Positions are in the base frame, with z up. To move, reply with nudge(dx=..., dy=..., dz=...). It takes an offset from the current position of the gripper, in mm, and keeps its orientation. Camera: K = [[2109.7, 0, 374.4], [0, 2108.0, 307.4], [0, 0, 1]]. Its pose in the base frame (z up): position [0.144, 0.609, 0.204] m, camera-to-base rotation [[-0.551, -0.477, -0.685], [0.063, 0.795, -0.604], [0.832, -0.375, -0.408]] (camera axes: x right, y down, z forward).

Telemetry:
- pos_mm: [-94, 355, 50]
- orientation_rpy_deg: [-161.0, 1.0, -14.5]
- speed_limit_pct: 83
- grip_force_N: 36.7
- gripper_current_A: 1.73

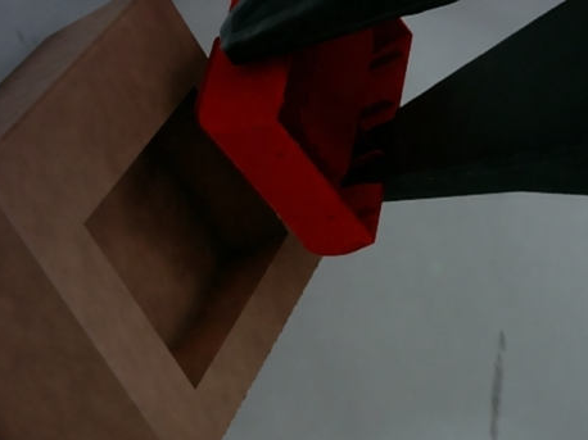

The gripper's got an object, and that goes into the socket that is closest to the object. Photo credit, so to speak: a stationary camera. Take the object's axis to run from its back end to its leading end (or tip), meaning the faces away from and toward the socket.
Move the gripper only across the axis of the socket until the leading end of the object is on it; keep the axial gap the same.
nudge(dx=7, dy=27, dz=0)
